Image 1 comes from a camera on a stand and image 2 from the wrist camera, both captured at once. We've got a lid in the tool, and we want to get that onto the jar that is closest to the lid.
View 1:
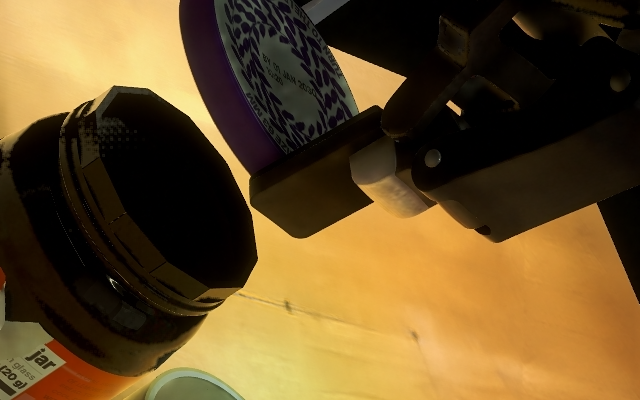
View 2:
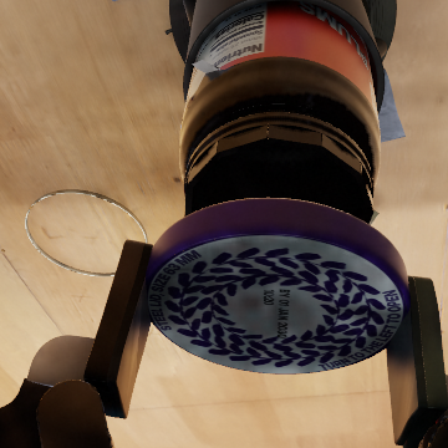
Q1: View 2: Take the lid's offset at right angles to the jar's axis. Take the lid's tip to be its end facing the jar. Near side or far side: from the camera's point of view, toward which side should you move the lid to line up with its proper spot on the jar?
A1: Far side

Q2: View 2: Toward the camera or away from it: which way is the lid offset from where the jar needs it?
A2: Toward

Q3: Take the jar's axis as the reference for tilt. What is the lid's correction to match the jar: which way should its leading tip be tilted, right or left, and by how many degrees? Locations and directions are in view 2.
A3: Left, 1.9 degrees

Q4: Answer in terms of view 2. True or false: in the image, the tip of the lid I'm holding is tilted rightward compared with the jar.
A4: True

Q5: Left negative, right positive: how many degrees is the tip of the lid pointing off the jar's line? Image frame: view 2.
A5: 1.9°

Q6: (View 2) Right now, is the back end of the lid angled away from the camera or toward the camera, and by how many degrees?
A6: Away from the camera, 5.8 degrees

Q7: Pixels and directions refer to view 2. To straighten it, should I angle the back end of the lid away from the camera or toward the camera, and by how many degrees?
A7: Toward the camera, 5.8 degrees
